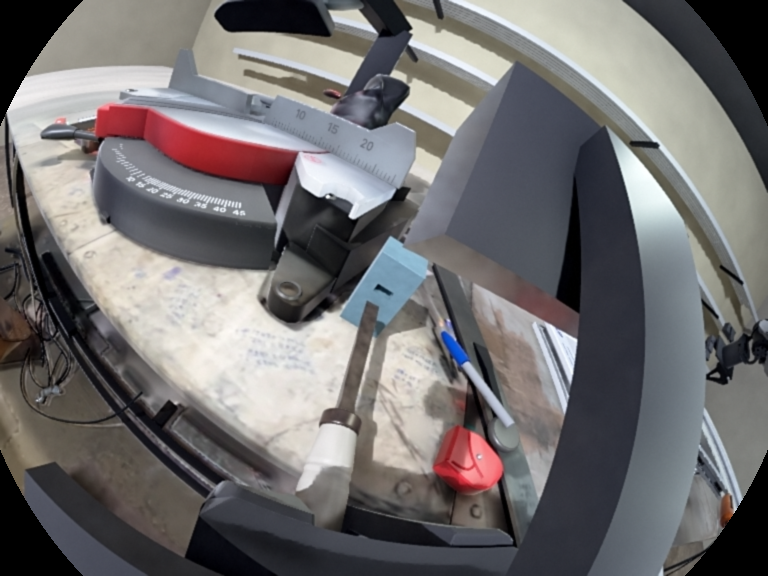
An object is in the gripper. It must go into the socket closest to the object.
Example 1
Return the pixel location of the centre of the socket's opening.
(383, 292)
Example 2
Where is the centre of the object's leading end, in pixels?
(373, 303)
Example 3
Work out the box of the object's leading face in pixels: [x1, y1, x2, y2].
[366, 300, 379, 307]
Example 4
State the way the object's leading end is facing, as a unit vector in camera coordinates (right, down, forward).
[0.15, -0.60, 0.79]
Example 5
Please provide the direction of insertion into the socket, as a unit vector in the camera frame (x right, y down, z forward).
[0.20, -0.50, 0.84]
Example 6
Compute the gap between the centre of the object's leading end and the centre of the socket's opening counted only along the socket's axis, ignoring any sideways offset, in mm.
18.0
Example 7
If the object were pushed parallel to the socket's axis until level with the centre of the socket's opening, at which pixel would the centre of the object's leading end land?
(378, 290)
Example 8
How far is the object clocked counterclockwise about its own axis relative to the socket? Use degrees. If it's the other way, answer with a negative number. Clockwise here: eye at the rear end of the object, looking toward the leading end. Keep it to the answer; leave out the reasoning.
0.6
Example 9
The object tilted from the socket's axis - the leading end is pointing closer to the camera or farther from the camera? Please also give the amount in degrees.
5.0° closer
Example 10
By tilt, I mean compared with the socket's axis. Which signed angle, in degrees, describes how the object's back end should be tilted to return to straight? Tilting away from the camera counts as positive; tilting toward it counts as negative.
-5.0°
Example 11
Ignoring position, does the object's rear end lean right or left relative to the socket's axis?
Right
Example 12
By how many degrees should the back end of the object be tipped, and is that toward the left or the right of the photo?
4.6°, toward the left.
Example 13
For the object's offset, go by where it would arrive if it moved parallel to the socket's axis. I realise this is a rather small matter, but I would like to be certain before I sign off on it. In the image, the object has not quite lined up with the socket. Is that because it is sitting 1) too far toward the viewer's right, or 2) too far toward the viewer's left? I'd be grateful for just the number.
2
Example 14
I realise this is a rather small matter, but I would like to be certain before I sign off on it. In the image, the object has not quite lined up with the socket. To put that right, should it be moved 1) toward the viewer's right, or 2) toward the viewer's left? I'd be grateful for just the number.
1
